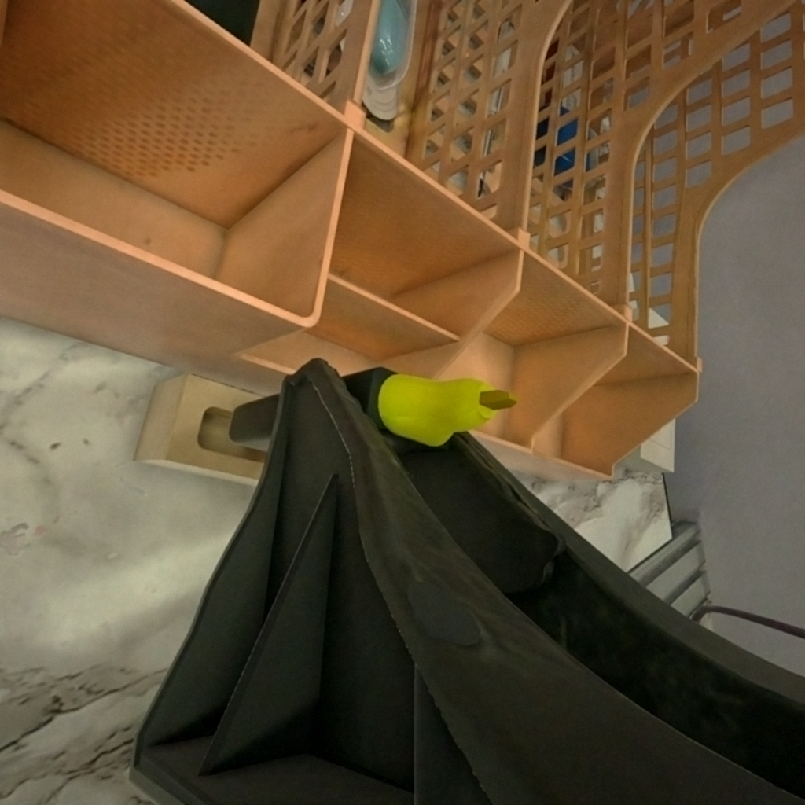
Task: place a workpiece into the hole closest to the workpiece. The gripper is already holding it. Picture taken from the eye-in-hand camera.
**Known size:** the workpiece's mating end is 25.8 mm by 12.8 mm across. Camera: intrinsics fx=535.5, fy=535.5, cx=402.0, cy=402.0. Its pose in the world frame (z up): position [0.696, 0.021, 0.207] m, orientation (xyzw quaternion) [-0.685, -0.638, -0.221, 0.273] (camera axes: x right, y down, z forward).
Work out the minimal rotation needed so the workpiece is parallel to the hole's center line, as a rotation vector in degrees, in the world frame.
[0, 1, 0]
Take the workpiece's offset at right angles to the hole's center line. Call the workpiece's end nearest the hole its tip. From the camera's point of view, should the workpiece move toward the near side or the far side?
Toward the near side.
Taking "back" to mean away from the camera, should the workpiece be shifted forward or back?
forward
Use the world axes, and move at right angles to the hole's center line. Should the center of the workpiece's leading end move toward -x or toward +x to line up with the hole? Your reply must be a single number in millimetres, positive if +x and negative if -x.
0
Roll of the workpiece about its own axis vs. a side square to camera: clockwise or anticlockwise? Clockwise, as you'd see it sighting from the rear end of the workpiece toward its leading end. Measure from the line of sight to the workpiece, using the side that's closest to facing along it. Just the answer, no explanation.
Clockwise
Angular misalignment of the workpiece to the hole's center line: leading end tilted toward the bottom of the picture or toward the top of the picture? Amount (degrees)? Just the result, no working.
Down, 1°
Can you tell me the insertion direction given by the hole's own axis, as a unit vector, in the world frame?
[0.00, 0.00, -1.00]
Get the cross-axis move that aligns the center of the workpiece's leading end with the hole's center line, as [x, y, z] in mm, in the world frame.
[0.4, -2.7, 0.0]
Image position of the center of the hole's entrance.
(239, 435)
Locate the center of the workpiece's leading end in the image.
(263, 432)
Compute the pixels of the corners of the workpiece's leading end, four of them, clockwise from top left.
(232, 403), (299, 423), (292, 458), (223, 441)
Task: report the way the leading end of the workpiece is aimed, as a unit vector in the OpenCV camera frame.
[-0.65, 0.11, 0.75]
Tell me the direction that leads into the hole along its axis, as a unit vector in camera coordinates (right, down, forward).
[-0.65, 0.09, 0.75]
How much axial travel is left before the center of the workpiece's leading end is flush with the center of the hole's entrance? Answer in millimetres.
12 mm
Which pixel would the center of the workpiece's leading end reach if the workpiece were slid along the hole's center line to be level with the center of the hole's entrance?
(247, 434)
